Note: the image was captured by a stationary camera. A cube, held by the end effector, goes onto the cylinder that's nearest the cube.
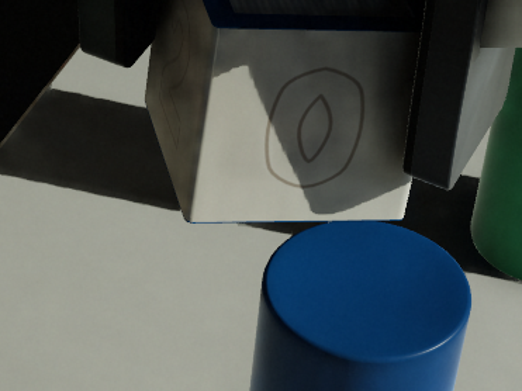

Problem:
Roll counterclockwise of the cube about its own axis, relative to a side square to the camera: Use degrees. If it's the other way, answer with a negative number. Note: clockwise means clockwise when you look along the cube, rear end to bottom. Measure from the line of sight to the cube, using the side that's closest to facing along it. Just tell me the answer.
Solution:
18
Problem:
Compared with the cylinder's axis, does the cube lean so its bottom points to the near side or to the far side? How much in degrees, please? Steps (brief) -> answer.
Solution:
Bottom at (271,158)
20 mm back along its center line: (292,31)
If it were straight, that would be at (283,36)
The difference has a component of 6.9 px to the far side
At about 4.47 px/mm, that's 6.9 / 4.47 = 1.5 mm
Its rear end leans asin(1.5 / 20) = 4° that way, so its bottom points to the near side
Answer: 4° to the near side
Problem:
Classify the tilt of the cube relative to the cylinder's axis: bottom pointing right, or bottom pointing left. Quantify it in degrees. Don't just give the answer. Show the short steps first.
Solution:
Bottom at (271,158)
20 mm back along its center line: (292,31)
If it were straight, that would be at (283,36)
The difference has a component of 7.5 px right
At about 7.76 px/mm, that's 7.5 / 7.76 = 1.0 mm
Its rear end leans asin(1.0 / 20) = 3° that way, so its bottom points left
Answer: 3° left
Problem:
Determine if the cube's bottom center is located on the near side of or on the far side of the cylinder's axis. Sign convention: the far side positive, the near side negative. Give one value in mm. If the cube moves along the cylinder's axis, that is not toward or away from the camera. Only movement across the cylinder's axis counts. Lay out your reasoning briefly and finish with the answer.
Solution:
Bottom at (271,158), cylinder at (368,286)
Gap along the axis ≈ 15.1 mm
Pushed straight on, it lands at (263,241)
Its miss has a component of 30.6 px to the far side
Scale that way ≈ 4.68 px/mm
Offset = 30.6 / 4.68 = 6.5 mm
Answer: 6.5
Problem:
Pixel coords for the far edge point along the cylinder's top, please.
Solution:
(374,218)
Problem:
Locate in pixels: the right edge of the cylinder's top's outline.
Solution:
(473,299)
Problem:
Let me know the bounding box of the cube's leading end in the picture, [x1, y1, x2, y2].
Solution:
[143, 97, 404, 224]
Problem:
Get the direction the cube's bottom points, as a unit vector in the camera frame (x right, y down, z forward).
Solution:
[-0.20, 0.75, 0.63]
